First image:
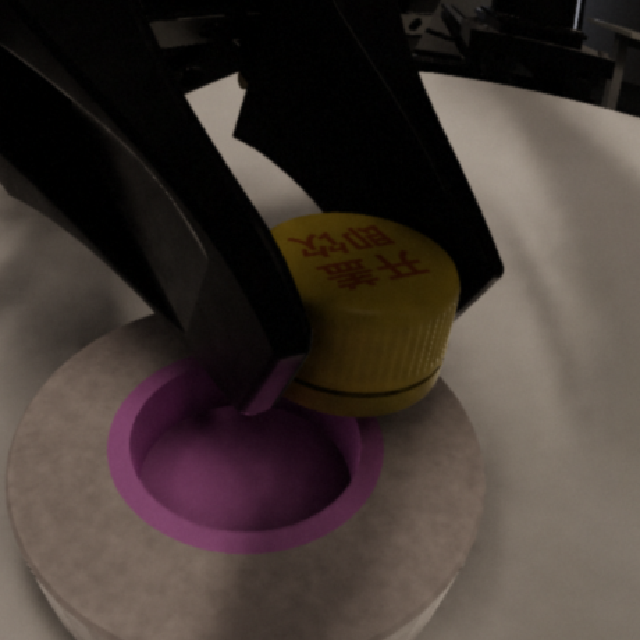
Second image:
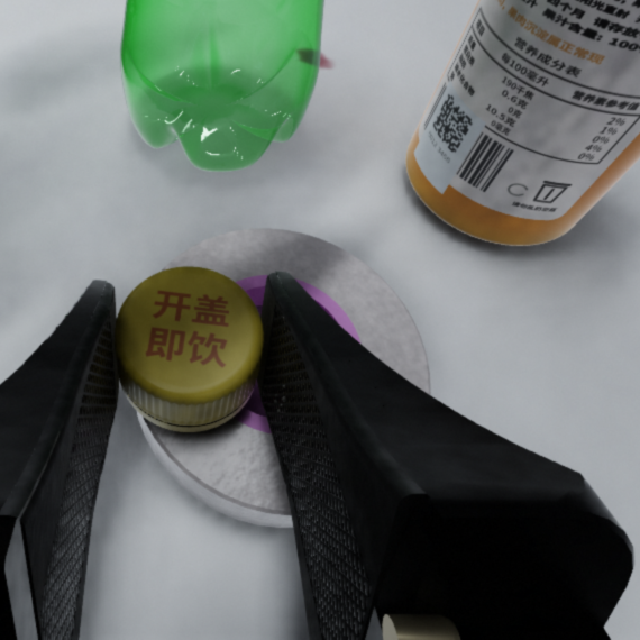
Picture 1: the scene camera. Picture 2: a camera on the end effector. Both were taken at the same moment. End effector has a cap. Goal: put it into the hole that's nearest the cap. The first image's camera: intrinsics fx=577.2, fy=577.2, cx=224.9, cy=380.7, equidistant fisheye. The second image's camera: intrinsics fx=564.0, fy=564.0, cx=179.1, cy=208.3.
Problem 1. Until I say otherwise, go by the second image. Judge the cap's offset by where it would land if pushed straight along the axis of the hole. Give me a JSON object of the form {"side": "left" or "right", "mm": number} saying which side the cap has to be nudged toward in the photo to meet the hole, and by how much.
{"side": "right", "mm": 19.0}
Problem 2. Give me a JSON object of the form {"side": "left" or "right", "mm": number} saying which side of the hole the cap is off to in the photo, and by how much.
{"side": "left", "mm": 19.0}
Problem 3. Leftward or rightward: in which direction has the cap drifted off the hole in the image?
Leftward
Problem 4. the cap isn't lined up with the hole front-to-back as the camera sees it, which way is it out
forward, toward the camera
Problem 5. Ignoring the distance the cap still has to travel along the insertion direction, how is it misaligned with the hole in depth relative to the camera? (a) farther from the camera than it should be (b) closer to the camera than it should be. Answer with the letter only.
b
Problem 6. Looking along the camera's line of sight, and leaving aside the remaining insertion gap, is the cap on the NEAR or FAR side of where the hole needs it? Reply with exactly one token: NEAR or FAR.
NEAR
